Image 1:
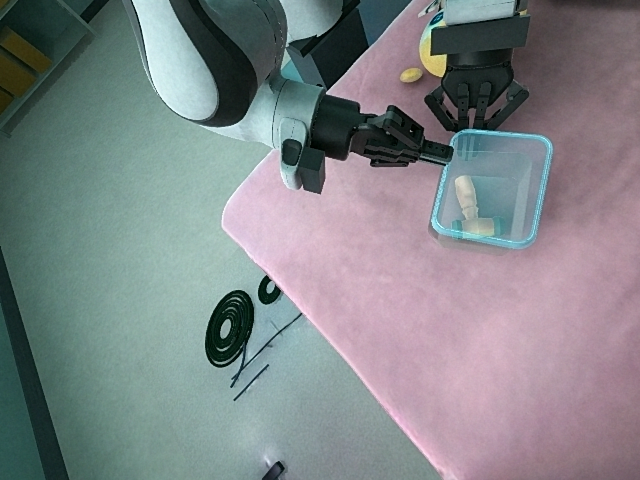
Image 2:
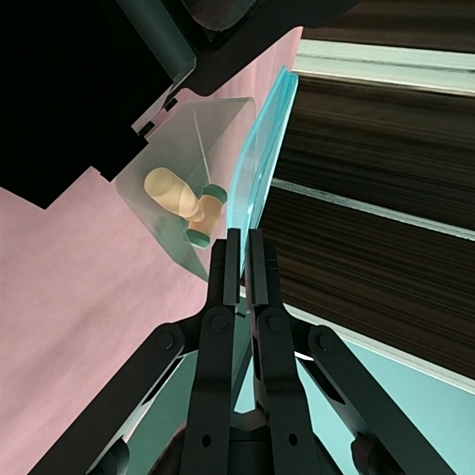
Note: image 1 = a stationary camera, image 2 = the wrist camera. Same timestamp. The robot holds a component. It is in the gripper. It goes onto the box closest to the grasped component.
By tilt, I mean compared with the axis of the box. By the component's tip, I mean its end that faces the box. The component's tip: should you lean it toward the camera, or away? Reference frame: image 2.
away
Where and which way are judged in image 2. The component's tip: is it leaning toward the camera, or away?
toward
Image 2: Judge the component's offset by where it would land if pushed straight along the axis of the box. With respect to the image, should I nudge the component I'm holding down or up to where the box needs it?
down
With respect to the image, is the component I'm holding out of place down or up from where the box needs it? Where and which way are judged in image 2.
up
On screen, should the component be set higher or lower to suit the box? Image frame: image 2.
lower
